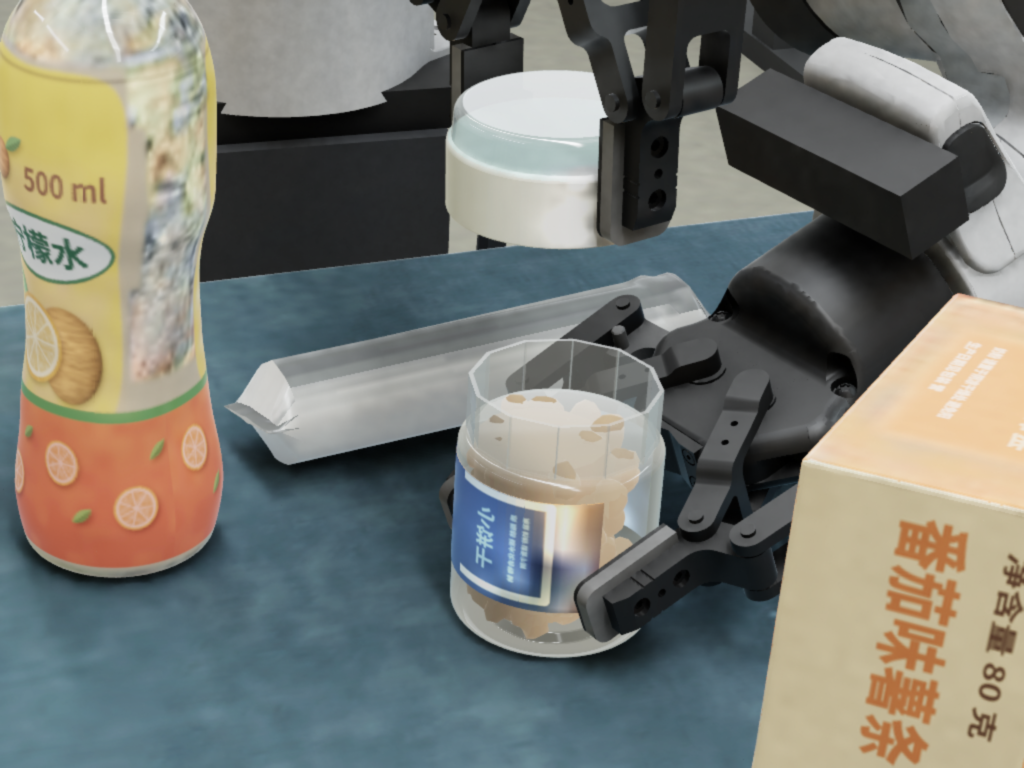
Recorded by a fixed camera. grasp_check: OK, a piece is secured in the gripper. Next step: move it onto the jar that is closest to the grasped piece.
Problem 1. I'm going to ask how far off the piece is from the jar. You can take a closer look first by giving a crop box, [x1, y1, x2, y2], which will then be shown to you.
[260, 50, 760, 550]
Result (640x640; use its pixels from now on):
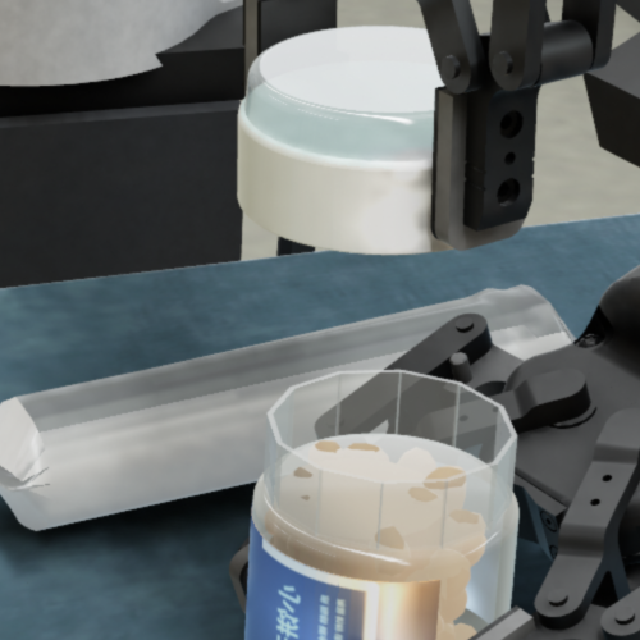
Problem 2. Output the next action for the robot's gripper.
Shift the piece 5 mm right and 3 mm away from the camera. Then guide it straight on.
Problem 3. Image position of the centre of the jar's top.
(391, 423)
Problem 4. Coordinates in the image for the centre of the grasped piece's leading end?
(381, 198)
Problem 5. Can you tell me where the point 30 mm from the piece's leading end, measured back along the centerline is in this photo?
(385, 77)
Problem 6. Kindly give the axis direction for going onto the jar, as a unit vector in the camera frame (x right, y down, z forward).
[-0.04, 0.89, 0.46]
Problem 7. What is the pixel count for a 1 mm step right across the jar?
4.1
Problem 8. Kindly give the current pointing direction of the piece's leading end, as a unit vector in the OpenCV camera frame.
[-0.02, 0.90, 0.44]
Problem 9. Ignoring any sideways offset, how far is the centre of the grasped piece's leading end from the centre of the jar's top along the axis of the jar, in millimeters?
61 mm
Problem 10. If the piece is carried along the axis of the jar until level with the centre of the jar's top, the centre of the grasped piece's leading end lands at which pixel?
(368, 428)
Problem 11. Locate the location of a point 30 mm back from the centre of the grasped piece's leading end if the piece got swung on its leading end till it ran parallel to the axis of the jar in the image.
(388, 78)
